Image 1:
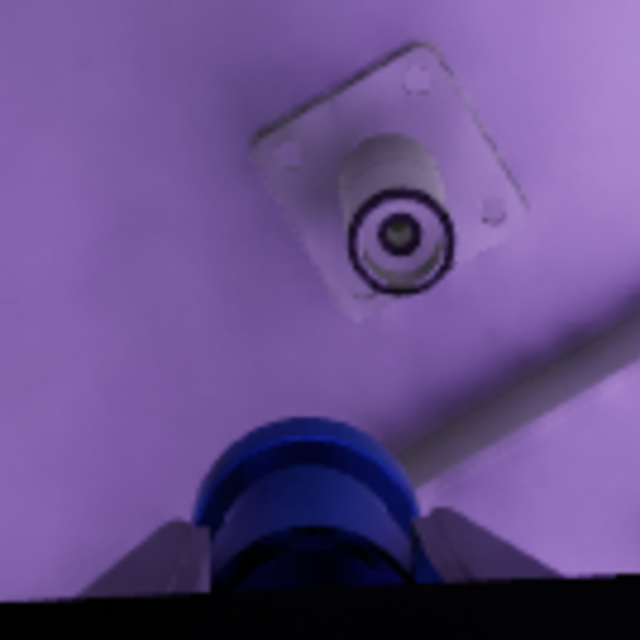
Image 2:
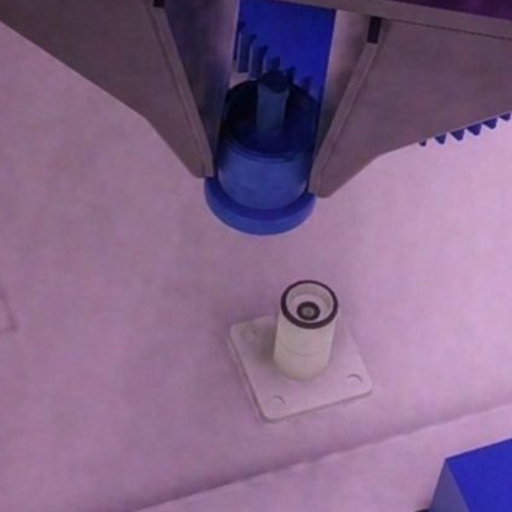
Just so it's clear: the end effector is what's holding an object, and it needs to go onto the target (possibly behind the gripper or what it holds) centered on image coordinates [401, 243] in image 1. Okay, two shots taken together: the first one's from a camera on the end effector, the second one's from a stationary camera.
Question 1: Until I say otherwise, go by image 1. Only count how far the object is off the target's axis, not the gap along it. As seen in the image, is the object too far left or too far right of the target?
Too far left
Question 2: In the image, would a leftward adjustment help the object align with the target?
No
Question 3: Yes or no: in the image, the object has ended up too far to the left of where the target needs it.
Yes
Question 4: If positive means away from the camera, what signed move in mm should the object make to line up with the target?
-6.1 mm
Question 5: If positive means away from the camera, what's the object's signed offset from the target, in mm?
+6.1 mm
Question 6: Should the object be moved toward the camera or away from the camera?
toward the camera
